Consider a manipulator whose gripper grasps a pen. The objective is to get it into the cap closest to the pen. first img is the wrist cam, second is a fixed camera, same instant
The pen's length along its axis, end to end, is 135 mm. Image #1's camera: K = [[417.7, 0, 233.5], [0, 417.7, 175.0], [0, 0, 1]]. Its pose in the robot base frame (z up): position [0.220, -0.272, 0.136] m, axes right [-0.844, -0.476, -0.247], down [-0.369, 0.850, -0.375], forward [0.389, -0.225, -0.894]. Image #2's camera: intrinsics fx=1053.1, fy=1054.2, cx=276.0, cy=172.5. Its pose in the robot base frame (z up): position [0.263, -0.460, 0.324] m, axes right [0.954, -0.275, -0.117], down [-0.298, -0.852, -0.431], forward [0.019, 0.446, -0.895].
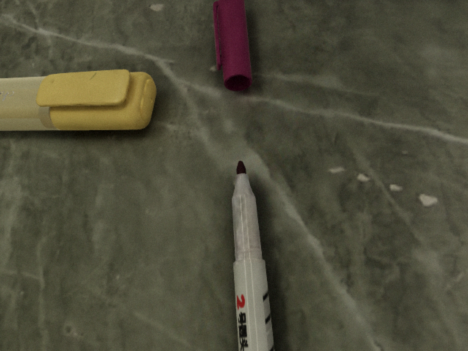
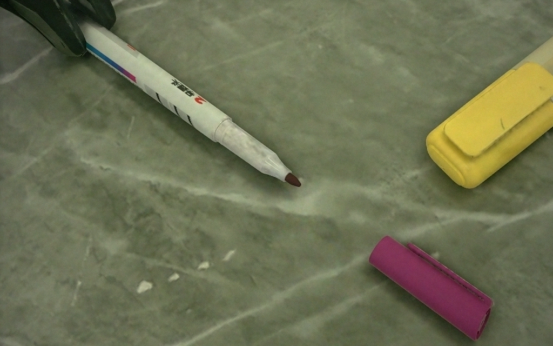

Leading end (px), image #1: (240, 161)
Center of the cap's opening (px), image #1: (238, 83)
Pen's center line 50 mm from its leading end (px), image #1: (253, 311)
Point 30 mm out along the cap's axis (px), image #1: (244, 153)
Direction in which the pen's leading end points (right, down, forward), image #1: [-0.07, -0.91, 0.40]
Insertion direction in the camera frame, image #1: [-0.07, -0.91, 0.40]
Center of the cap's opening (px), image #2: (378, 248)
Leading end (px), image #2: (300, 185)
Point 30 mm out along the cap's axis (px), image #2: (307, 197)
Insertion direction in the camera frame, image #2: [0.76, 0.54, -0.36]
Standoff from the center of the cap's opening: 34 mm
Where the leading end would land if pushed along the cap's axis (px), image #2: (381, 243)
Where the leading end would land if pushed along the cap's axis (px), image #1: (233, 80)

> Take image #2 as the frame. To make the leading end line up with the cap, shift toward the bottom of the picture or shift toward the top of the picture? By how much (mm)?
Down, 2 mm
